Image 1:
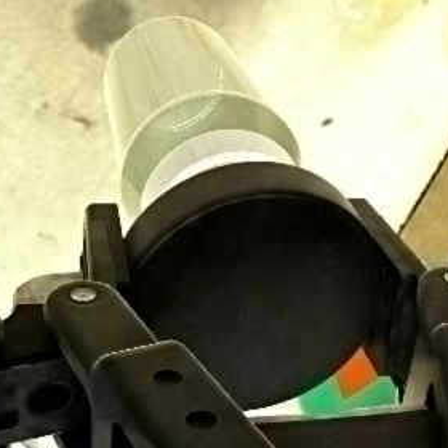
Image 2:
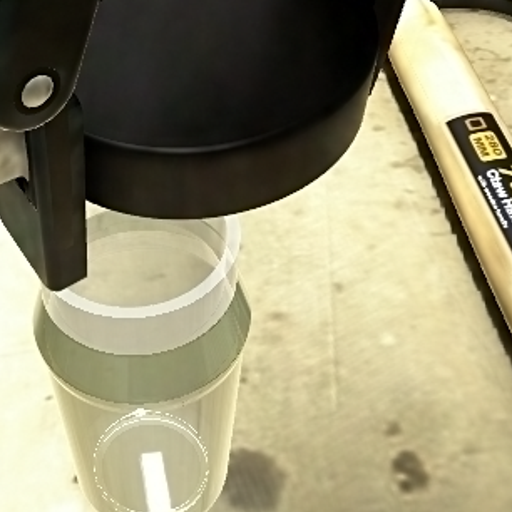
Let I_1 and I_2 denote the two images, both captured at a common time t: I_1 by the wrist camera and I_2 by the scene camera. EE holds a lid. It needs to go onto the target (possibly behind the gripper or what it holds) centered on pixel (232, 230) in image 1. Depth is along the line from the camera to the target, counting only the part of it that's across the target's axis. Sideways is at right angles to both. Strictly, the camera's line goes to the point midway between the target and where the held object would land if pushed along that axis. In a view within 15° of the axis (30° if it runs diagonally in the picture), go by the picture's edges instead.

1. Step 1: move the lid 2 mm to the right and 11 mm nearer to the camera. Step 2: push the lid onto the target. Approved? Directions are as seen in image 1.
No. That move goes the wrong way. Shift the lid 2 mm to the right and 11 mm further from the camera. Then slide it straight on.
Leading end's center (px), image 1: (241, 278)
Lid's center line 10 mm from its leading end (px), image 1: (253, 309)
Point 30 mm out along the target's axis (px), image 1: (263, 306)
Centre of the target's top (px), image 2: (133, 235)
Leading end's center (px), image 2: (189, 101)
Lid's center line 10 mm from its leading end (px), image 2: (189, 41)
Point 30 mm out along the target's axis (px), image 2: (124, 105)
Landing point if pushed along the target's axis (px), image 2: (187, 249)
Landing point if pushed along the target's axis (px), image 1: (210, 196)
